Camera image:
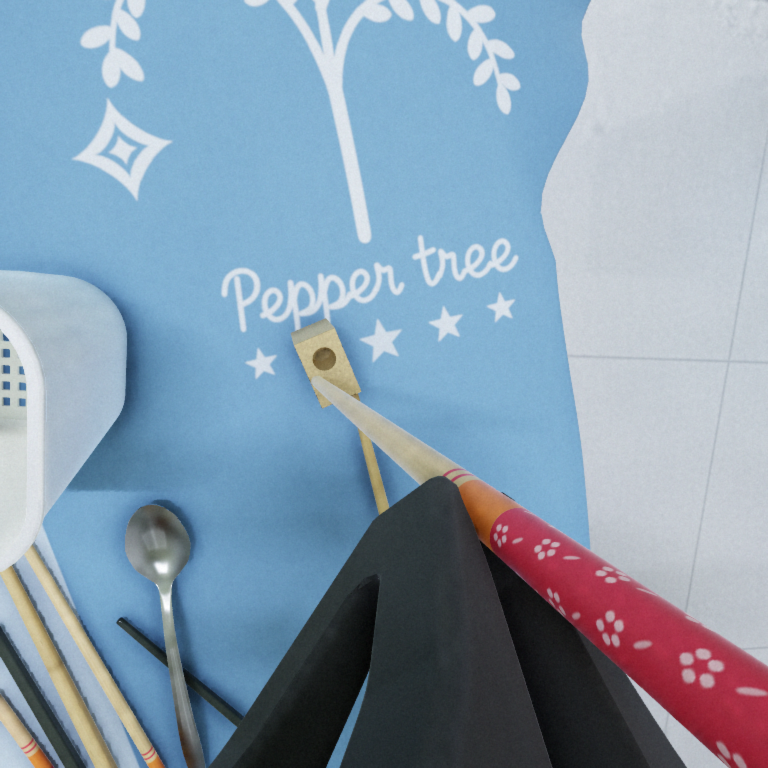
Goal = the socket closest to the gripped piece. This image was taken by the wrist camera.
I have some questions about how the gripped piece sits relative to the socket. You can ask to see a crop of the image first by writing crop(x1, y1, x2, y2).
crop(270, 330, 370, 430)
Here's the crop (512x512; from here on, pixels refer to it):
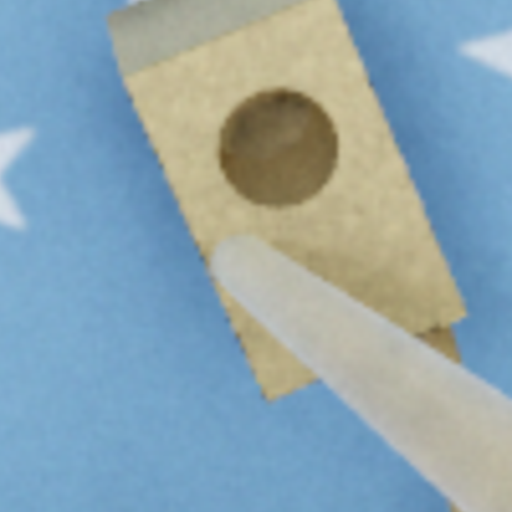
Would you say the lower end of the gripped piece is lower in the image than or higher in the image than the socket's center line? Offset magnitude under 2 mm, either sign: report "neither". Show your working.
Leading end at (239, 262), socket at (278, 148)
Gap along the axis ≈ 12.8 mm
Pushed straight in, it lands at (227, 228)
Its miss has a component of 78.4 px toward the bottom of the picture
Scale that way ≈ 12.95 px/mm
Offset = 78.4 / 12.95 = 6.1 mm
Final answer: Lower
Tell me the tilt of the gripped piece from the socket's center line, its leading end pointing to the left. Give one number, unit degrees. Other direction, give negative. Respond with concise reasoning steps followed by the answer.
Leading end at (239, 262)
50 mm back along its center line: (355, 351)
If it were straight, that would be at (304, 438)
The difference has a component of 52.7 px to the right
At about 17.76 px/mm, that's 52.7 / 17.76 = 3.0 mm
Its rear end leans asin(3.0 / 50) = 3° that way, so its leading end points to the left
Final answer: 3
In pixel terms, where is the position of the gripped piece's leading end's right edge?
(268, 260)
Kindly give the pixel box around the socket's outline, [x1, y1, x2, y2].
[217, 88, 338, 207]
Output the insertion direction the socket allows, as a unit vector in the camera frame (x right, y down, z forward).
[-0.18, -0.20, 0.96]
